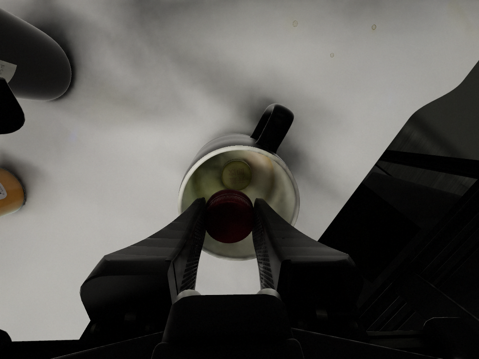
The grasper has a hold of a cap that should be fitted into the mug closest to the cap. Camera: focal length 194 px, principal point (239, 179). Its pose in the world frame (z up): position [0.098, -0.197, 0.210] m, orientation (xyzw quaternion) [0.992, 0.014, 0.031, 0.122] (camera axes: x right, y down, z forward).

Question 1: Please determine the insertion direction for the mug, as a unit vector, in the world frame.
[0.00, 0.00, -1.00]
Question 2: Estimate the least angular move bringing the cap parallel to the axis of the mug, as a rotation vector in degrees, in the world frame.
[-5, 0, 0]
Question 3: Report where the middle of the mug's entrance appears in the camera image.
(240, 208)
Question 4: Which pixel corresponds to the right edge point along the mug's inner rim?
(296, 202)
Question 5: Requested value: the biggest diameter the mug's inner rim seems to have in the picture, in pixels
115 px
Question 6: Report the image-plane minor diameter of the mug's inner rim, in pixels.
107 px
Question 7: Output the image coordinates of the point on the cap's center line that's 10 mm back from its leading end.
(229, 219)
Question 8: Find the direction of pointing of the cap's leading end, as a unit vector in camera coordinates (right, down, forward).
[-0.06, -0.32, 0.95]
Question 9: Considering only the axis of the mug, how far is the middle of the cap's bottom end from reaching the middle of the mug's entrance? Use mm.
5.1 mm
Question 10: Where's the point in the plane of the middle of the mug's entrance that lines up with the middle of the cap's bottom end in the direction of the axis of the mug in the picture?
(229, 208)
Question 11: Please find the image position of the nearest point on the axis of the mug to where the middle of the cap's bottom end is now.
(240, 211)
